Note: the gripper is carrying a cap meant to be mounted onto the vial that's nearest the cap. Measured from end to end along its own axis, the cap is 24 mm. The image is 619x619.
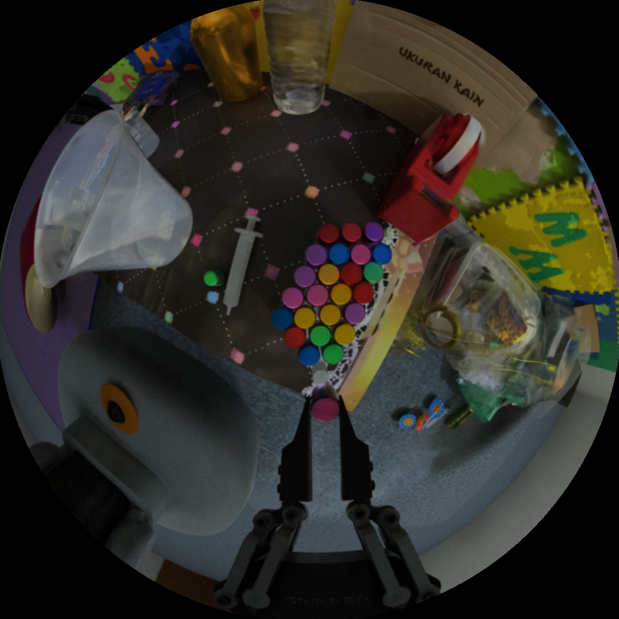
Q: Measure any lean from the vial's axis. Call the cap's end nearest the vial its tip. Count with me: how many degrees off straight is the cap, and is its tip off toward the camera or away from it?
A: 6.3 degrees, away from the camera.
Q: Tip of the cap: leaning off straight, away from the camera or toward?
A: Away
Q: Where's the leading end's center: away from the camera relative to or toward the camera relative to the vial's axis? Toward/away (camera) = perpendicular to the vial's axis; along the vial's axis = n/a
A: Away
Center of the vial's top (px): (320, 377)
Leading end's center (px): (324, 394)
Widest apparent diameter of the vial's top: 16 px
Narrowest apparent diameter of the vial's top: 14 px
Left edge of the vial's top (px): (312, 379)
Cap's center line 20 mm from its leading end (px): (325, 407)
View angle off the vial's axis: 24.1°
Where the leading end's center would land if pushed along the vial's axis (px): (320, 379)
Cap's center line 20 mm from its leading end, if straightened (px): (327, 410)
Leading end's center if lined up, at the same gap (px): (324, 392)
